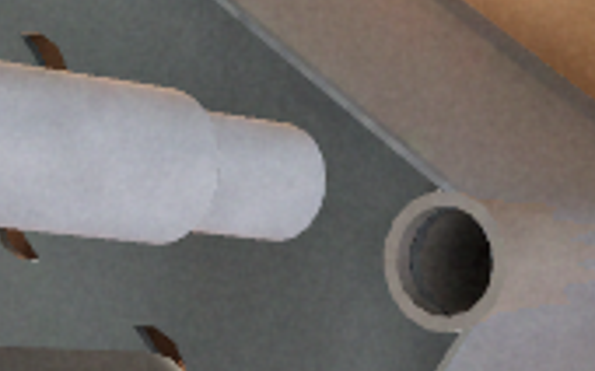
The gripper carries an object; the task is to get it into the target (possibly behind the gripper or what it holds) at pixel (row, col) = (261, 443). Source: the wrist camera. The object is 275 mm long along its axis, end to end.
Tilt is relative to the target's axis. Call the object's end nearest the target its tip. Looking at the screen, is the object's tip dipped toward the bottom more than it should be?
Yes
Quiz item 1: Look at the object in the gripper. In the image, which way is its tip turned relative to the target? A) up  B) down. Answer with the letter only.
B
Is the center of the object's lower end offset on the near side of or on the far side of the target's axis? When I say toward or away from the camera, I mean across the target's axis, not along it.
near side
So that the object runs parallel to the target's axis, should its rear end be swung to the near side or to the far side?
near side
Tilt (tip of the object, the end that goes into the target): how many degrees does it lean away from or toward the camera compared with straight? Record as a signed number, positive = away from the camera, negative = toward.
-6°
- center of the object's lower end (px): x=279, y=182
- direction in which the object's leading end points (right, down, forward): [0.79, 0.11, 0.61]
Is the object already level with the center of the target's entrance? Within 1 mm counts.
no
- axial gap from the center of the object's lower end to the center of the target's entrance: 37.0 mm
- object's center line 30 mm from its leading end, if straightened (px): x=99, y=177
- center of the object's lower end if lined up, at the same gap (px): x=255, y=263
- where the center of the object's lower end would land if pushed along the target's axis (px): x=466, y=187
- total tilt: 7°
